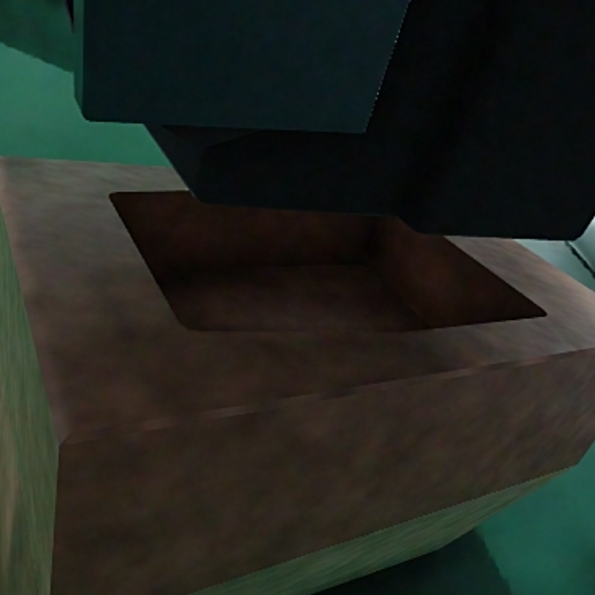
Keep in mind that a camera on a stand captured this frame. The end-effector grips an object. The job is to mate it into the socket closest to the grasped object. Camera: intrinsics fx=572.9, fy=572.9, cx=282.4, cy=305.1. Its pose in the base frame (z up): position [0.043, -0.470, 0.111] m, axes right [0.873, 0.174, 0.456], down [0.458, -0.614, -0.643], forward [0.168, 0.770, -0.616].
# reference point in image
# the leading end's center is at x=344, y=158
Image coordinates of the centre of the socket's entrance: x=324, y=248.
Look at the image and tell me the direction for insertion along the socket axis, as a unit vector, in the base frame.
[0.25, -0.16, -0.95]
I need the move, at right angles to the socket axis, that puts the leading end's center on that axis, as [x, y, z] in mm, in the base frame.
[1.6, 3.4, -0.2]
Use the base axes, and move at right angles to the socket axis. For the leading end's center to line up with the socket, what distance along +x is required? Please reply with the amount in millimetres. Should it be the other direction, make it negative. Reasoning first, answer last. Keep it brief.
Move right ≈ 1.3 mm, along [0.96, -0.04, 0.26]
Move to the far side ≈ 3.6 mm, along [0.08, 0.99, -0.15]
x: 1.3 × 0.96 + 3.6 × 0.08 = 1.5 mm
Answer: 1.5
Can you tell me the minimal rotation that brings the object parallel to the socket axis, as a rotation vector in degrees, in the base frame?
[-2, -4, 0]
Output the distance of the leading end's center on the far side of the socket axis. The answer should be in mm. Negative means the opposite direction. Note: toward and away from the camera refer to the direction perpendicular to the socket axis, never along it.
-3.6
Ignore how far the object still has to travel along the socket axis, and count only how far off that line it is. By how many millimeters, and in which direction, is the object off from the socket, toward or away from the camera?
3.6 mm toward the camera
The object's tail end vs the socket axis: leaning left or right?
Right
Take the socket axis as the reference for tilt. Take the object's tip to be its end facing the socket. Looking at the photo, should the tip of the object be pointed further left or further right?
It should be pointed further right.
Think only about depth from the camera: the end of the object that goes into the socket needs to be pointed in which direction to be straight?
Toward the camera
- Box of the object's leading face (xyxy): [115, 82, 573, 244]
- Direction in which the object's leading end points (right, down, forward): [-0.30, 0.79, 0.53]
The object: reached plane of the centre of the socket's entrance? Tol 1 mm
No
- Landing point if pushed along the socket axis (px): x=314, y=254
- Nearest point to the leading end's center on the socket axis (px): x=354, y=155
